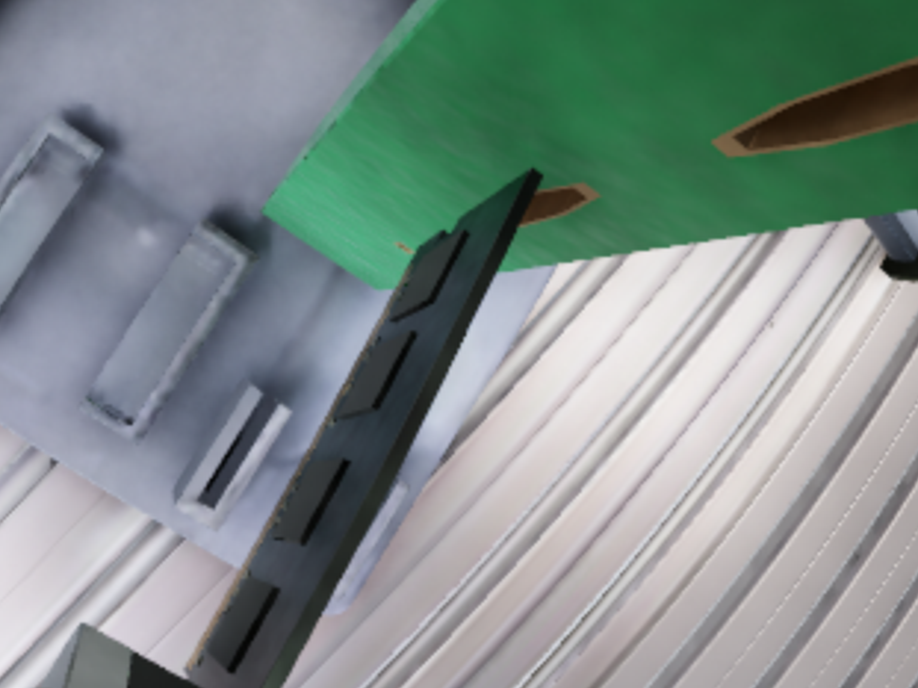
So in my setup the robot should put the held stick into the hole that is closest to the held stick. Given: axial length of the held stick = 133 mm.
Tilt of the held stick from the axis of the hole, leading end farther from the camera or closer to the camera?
farther
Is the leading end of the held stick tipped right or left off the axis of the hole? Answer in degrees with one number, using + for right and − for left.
-4
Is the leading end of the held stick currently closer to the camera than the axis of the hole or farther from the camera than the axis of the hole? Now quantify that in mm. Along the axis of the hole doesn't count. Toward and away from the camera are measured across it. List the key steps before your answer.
Leading end at [473, 214], hole at [527, 209]
Gap along the axis ≈ 8.1 mm
Pushed straight in, it lands at [507, 159]
Its miss has a component of 32.2 px closer to the camera
Scale that way ≈ 2.62 px/mm
Offset = 32.2 / 2.62 = 12.3 mm
Answer: 12.3 mm closer
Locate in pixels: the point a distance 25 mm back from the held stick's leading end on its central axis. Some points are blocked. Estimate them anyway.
[375, 397]
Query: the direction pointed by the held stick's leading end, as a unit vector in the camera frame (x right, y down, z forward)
[0.44, -0.80, 0.42]
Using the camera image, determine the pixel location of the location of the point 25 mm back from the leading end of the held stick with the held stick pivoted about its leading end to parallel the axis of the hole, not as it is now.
[359, 397]
